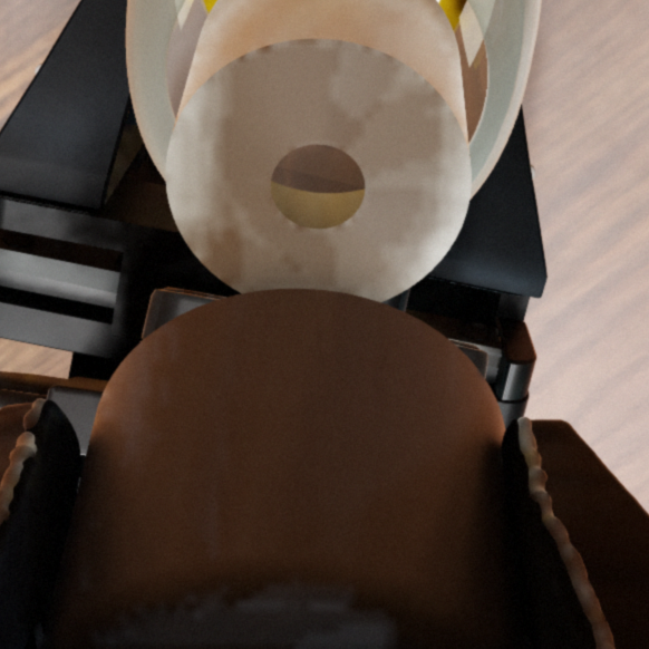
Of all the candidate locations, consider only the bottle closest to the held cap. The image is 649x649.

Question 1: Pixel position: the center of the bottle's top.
(317, 186)

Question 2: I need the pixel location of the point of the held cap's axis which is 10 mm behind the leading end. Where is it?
(293, 557)

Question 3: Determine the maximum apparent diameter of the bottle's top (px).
307

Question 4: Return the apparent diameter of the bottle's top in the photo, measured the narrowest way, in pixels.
272

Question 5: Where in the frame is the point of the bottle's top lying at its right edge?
(472, 200)

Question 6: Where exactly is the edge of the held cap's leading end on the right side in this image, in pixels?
(505, 471)

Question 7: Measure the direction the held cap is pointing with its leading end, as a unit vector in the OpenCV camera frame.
[0.01, -0.46, 0.89]

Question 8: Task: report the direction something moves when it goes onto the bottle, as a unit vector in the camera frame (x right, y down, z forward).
[0.01, -0.38, 0.93]

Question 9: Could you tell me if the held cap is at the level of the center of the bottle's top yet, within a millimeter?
No

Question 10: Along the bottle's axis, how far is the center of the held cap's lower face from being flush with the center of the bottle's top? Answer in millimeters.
17 mm

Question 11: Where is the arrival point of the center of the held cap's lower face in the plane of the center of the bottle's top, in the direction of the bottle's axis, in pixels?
(309, 338)

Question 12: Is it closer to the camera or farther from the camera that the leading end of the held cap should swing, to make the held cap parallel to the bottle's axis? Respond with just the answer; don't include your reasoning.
Farther

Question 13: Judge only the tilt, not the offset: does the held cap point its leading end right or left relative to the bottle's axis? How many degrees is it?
1 deg left

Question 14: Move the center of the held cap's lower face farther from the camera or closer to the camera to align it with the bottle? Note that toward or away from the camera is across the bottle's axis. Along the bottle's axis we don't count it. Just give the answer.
Closer
